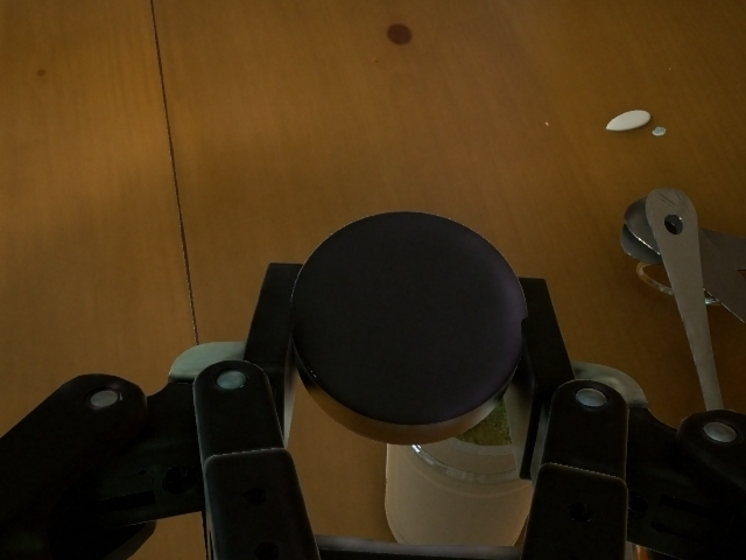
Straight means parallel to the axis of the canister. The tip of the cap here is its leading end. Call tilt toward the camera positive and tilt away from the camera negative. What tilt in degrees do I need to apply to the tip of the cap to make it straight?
+5°
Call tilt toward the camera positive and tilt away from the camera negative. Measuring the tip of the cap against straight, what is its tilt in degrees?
-5°
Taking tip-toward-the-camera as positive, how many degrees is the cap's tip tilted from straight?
-5 degrees
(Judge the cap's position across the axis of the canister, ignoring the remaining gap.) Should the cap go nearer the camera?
No
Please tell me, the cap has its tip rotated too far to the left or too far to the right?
Too far to the left.
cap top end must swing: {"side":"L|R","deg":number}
{"side":"L","deg":2}
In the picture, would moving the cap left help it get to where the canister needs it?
No
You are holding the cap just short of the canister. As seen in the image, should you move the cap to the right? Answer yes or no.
Yes
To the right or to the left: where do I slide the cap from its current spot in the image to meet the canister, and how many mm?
To the right, 17.6 mm
